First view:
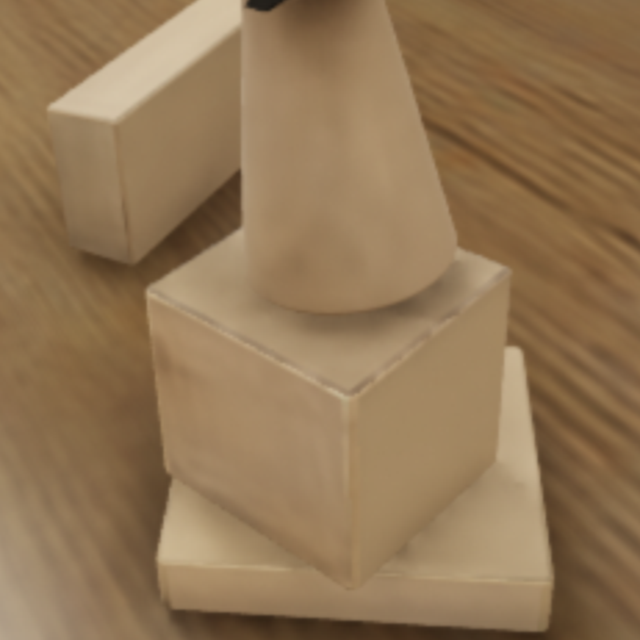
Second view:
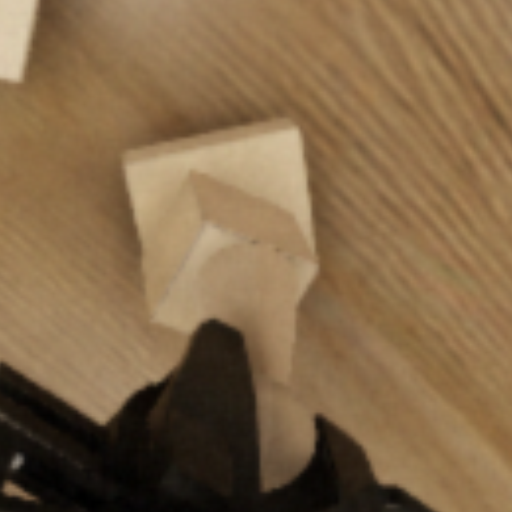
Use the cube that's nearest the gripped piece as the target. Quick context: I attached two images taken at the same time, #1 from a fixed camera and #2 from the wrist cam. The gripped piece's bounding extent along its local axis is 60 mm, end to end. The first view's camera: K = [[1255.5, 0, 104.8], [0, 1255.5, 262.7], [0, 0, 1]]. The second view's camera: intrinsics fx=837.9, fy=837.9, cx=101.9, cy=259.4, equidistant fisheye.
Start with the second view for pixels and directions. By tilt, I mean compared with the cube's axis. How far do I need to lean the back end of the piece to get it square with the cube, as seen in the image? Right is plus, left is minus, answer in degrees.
6°
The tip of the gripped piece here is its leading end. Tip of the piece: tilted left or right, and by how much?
Right by 6°
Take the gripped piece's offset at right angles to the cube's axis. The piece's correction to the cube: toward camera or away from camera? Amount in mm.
Away from camera, 2 mm.
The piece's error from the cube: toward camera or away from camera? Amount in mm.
Toward camera, 2 mm.
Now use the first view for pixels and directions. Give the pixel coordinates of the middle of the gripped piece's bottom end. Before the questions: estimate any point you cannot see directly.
[348, 254]
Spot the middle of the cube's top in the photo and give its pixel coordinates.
[324, 278]
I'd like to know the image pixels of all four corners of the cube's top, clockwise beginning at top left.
[140, 288], [303, 183], [516, 267], [351, 398]
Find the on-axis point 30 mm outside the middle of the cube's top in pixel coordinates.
[317, 37]
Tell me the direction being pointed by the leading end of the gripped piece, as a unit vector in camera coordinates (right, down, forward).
[0.23, 0.82, 0.52]
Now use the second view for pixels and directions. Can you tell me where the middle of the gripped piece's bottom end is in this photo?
[246, 288]
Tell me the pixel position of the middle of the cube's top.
[235, 295]
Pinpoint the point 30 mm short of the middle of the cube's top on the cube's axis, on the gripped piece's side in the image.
[257, 372]
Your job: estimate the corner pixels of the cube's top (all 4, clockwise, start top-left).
[205, 219], [322, 267], [260, 363], [147, 322]
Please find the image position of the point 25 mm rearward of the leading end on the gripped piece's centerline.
[252, 352]
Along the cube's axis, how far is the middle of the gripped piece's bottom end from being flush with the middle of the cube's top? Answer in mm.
2 mm
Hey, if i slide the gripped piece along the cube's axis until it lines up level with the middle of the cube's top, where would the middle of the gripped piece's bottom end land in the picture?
[244, 284]
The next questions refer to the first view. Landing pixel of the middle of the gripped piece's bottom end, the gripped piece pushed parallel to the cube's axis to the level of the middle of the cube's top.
[348, 266]
